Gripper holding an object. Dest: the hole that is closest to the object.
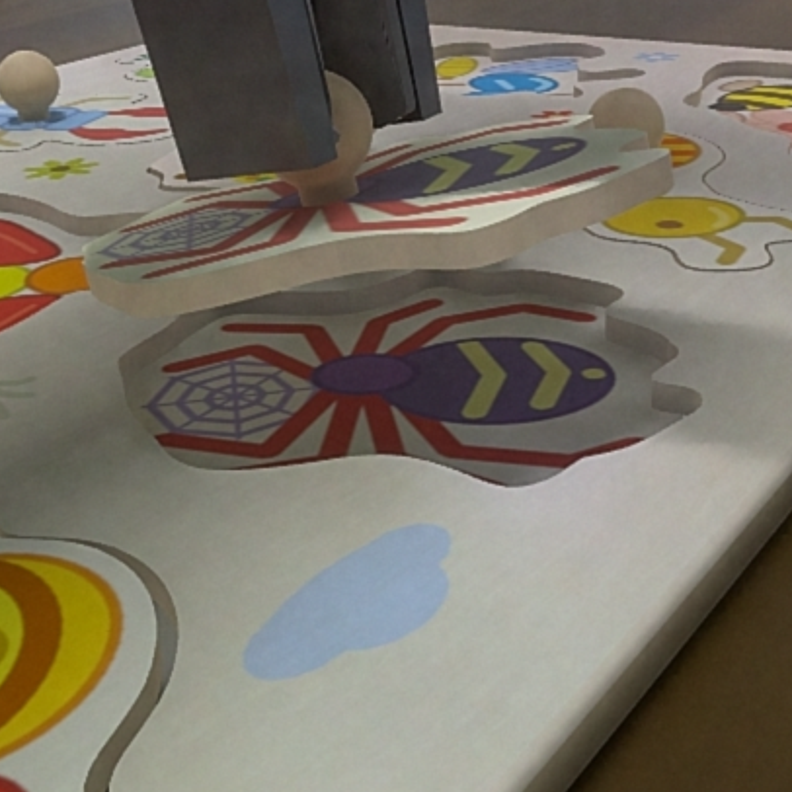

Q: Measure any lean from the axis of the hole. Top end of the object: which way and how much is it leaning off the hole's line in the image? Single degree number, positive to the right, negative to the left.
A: -9°

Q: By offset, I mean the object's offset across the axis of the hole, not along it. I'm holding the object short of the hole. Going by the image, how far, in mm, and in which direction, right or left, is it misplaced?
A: 2.4 mm, left

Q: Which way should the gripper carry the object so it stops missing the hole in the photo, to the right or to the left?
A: It should carry it to the right.

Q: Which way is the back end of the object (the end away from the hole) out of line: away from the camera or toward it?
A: Away from the camera

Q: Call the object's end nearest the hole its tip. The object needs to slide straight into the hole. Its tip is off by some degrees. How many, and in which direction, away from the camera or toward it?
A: 6 degrees, toward the camera.

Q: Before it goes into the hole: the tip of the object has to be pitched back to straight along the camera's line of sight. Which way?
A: Away from the lens
